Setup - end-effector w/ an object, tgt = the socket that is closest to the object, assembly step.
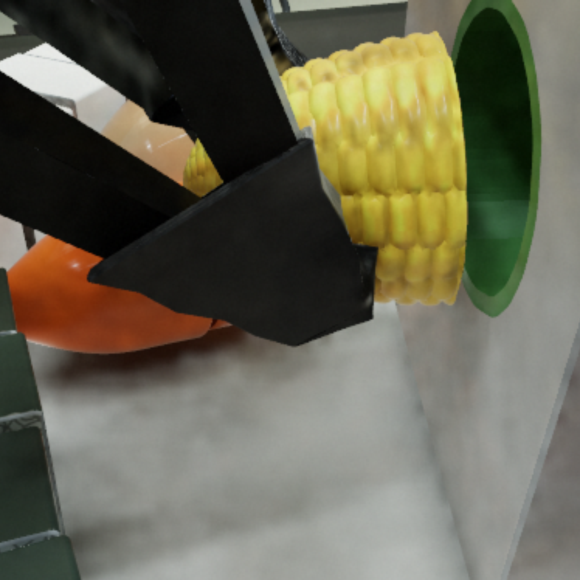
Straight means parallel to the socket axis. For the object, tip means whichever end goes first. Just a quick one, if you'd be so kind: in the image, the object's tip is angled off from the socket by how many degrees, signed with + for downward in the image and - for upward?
-2°
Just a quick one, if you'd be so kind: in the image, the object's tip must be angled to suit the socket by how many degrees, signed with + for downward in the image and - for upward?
+2°
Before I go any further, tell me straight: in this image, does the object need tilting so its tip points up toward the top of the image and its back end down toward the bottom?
No
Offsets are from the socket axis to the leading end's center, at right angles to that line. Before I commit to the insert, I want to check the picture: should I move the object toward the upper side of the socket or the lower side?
Move it toward the upper side in the picture.
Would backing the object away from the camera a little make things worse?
Yes
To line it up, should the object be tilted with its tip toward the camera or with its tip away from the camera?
Tilt it 5° with its tip away from the camera.
